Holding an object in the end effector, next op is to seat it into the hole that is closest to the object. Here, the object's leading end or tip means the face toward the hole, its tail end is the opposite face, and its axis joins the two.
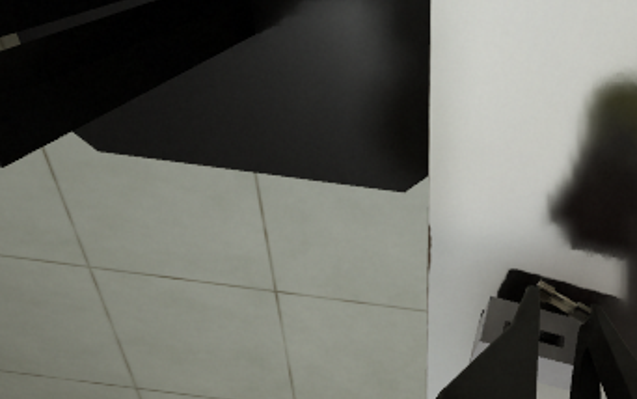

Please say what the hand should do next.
Swing the object's tail end 6° toward the top of the picture, pivoting on its leading end. Twist it 14° counterclockwise, as seen from its tail end. Shift the object 0.0026 m toward the top of the picture. Then slide it straight in.

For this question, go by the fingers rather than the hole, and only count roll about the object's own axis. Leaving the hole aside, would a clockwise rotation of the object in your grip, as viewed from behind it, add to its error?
Yes

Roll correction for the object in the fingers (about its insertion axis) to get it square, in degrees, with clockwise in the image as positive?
-13°
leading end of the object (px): (557, 307)
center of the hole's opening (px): (534, 334)
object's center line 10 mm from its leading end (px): (565, 298)
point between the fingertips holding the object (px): (558, 308)
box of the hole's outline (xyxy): [507, 322, 560, 346]
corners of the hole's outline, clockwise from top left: (509, 322), (560, 336), (559, 346), (507, 332)
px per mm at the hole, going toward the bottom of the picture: 2.5
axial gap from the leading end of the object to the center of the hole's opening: 0.0326 m
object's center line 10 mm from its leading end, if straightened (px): (565, 295)
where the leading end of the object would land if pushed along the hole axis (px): (535, 340)
